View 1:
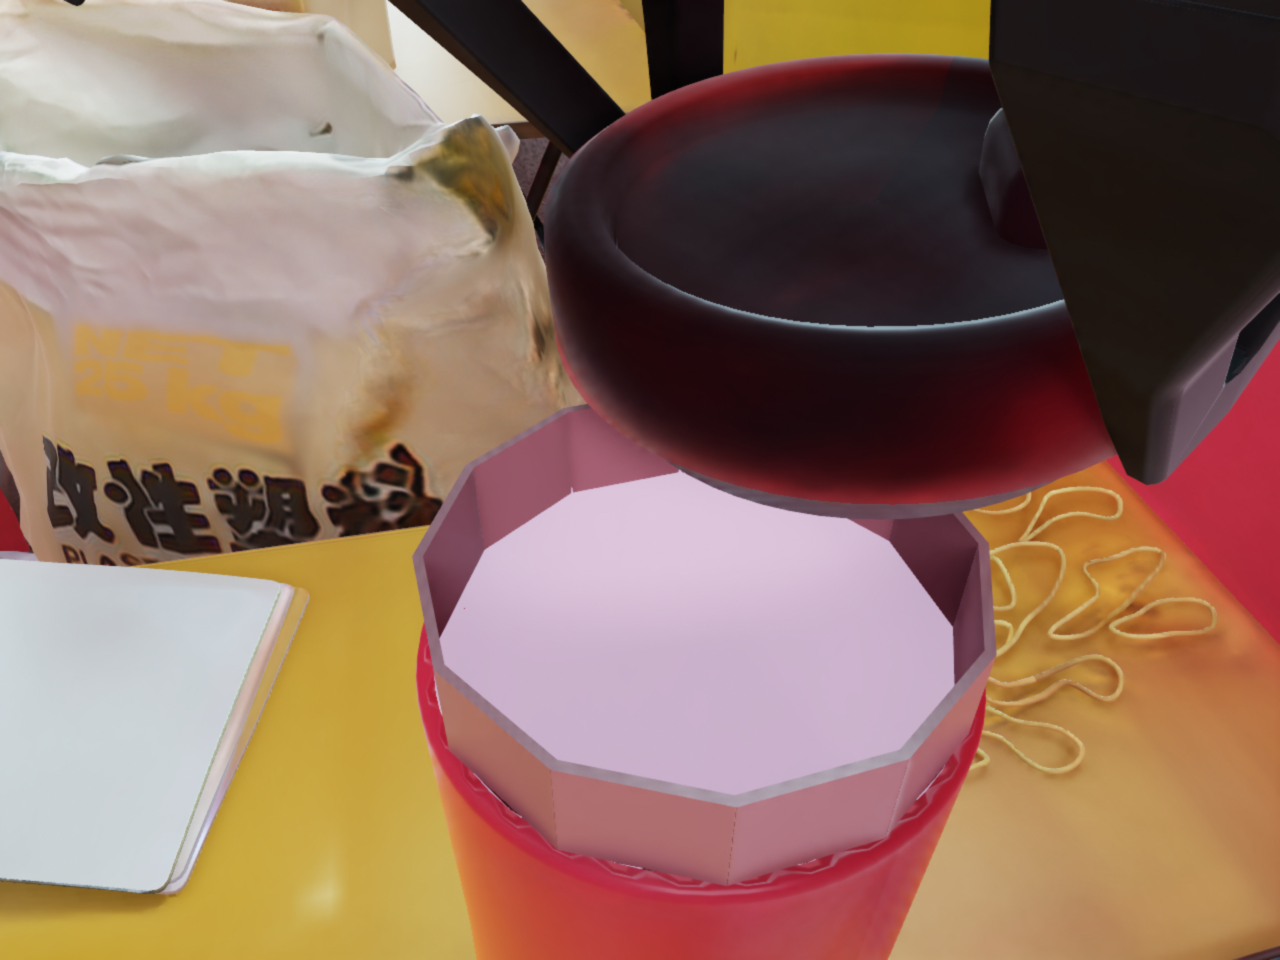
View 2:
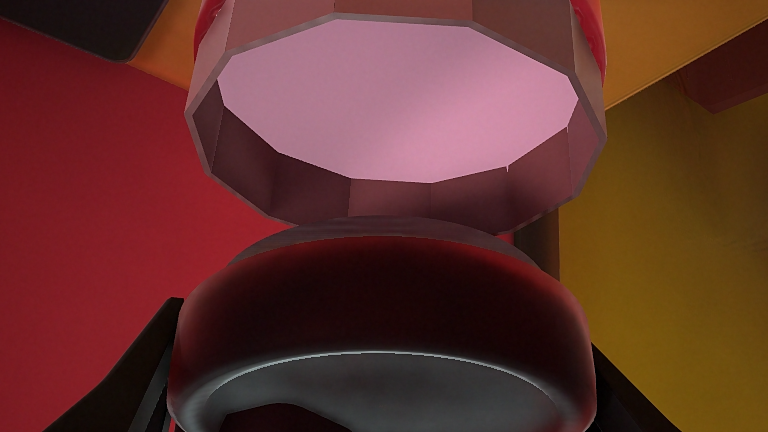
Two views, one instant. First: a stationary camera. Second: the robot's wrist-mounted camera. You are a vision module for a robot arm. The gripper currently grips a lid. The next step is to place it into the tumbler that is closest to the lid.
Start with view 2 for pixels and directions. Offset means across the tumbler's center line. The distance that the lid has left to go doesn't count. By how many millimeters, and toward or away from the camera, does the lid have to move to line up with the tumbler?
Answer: 33.3 mm toward the camera.
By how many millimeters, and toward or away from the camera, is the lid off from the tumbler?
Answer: 33.3 mm away from the camera.
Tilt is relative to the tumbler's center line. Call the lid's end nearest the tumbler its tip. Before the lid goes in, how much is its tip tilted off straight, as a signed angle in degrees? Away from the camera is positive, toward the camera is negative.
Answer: +5°
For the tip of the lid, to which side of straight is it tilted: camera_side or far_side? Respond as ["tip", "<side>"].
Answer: ["tip", "far_side"]
